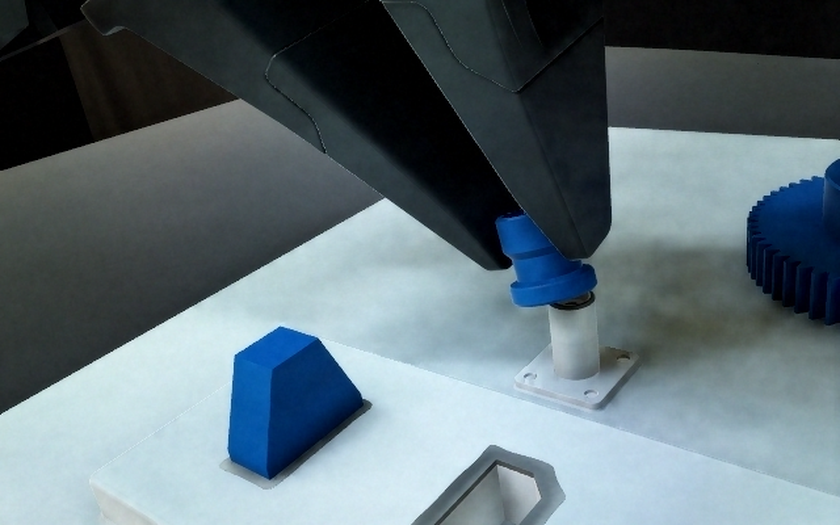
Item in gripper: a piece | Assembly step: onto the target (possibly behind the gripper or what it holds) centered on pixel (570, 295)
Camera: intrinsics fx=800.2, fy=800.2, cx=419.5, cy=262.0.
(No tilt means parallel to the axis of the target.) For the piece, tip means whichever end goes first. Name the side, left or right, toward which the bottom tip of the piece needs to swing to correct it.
left
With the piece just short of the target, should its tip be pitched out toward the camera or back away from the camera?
Back away from the camera
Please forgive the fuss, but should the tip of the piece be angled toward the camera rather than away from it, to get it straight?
No
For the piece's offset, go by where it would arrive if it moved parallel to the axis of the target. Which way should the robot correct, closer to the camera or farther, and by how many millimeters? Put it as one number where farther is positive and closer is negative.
+4 mm
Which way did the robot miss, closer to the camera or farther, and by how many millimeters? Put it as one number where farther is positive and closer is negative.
-4 mm
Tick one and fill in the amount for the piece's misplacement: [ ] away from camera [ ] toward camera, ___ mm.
Toward camera, 4 mm
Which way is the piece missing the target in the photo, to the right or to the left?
It's missing it to the left.
